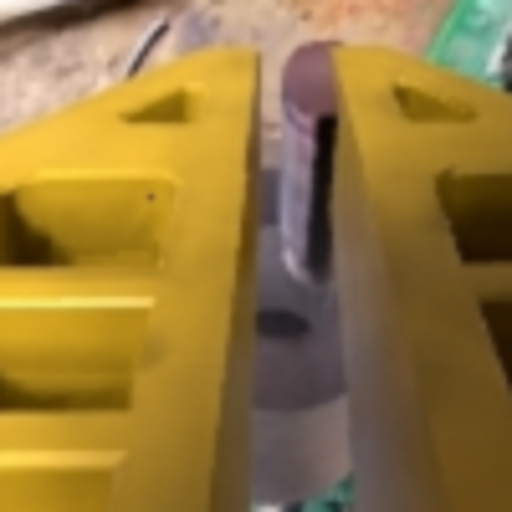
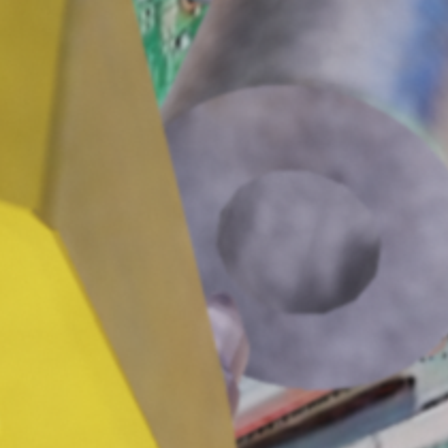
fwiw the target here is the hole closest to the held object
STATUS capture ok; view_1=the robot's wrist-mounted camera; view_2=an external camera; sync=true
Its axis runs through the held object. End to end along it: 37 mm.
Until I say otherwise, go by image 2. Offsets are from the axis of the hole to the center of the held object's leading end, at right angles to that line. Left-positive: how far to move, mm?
-4 mm
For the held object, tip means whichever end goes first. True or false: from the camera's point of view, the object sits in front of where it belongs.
False
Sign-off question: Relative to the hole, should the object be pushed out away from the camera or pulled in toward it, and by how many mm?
In toward the camera, 2 mm
